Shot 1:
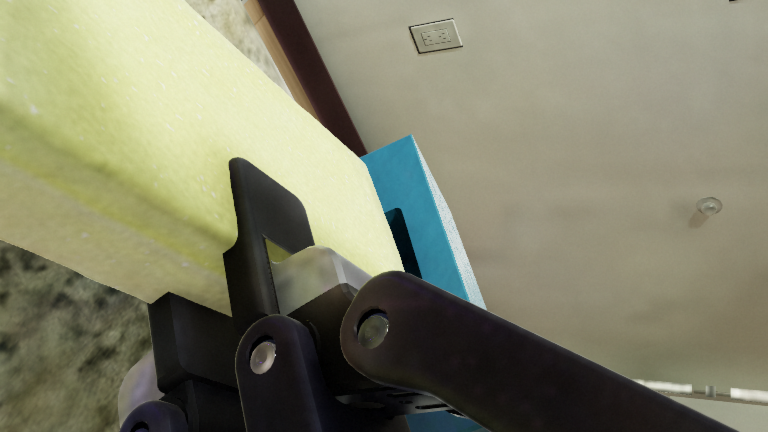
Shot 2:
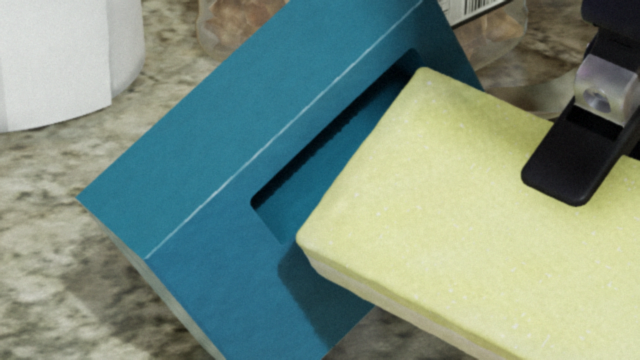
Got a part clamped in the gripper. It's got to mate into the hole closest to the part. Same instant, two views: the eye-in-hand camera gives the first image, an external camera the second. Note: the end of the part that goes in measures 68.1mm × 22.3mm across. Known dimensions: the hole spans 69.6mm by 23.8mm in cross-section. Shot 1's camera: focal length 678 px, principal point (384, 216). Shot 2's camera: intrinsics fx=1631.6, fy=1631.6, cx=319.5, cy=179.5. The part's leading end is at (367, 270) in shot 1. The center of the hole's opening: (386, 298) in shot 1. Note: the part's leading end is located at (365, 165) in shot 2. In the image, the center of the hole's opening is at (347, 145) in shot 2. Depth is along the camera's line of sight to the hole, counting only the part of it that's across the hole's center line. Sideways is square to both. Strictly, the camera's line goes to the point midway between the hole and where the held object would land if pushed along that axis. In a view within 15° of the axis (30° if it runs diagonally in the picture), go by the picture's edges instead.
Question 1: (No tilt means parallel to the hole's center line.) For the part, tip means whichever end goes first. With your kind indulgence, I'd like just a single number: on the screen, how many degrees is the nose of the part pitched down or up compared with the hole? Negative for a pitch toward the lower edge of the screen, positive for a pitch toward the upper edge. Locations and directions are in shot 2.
-8°
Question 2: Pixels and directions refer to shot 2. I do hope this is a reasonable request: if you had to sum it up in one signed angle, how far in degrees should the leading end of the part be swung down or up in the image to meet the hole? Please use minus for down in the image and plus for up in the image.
+8°
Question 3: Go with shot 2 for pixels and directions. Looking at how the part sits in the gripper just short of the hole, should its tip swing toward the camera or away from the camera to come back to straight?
Its tip should swing 13° away from the camera.
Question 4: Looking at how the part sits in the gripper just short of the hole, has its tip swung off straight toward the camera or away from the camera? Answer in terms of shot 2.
Its tip has swung 13° toward the camera.
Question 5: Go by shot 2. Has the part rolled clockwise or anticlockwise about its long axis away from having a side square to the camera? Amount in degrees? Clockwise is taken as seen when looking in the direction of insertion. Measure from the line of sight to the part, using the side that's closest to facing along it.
22 degrees clockwise
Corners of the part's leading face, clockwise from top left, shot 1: (313, 202), (369, 165), (438, 357), (365, 396)
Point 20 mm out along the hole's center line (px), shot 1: (356, 255)
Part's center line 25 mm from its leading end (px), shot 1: (315, 233)
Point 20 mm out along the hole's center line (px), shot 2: (386, 173)
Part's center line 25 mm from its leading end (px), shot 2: (433, 197)
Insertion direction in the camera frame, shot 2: [-0.57, -0.42, 0.71]
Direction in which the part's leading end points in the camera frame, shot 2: [-0.77, -0.37, 0.52]
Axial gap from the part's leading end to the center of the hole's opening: 1.15 cm
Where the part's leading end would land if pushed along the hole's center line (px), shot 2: (343, 150)
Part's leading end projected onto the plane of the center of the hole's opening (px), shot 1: (384, 294)
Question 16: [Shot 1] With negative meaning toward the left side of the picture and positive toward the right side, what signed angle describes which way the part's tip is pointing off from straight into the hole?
+13°
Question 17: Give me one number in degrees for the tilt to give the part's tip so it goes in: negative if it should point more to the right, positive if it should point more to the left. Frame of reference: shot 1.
+13°
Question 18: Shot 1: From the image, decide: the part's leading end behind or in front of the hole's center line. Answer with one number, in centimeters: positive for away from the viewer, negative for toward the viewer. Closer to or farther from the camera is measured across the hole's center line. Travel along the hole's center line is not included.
0.18
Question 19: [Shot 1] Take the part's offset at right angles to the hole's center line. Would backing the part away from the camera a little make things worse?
Yes
